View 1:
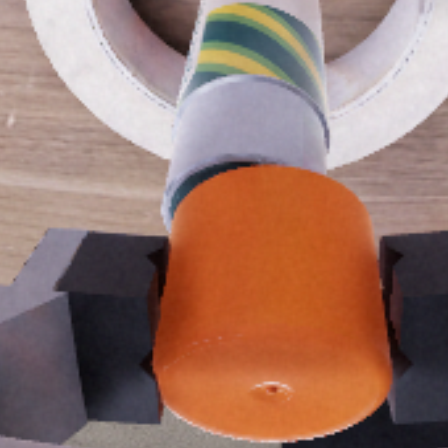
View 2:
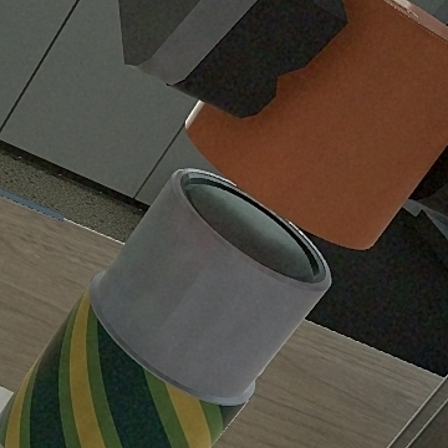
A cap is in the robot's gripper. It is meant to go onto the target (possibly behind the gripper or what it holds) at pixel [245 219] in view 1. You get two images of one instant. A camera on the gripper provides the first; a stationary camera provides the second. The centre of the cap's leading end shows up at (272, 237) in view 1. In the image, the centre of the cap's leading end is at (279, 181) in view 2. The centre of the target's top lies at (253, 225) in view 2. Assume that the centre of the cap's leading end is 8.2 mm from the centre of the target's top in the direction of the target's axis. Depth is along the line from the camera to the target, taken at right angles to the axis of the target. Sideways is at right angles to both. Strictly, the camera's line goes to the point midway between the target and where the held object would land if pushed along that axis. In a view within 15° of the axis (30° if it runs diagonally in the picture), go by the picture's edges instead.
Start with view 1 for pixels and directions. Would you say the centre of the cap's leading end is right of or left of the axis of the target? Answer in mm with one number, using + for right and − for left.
3.8

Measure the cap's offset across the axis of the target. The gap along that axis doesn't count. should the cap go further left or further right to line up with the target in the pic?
further left

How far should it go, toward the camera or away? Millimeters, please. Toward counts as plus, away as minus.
-4.7 mm

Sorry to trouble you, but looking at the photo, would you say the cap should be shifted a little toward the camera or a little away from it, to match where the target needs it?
away

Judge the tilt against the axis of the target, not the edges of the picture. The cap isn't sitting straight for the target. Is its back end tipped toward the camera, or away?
Away

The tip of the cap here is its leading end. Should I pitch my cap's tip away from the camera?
Yes.
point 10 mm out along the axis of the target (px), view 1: (242, 269)
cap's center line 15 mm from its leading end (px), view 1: (271, 328)
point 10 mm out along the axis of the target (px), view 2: (300, 163)
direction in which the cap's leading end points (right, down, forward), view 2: [-0.50, 0.78, 0.38]
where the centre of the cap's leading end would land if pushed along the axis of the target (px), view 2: (240, 233)
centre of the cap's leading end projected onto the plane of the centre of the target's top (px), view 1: (273, 197)
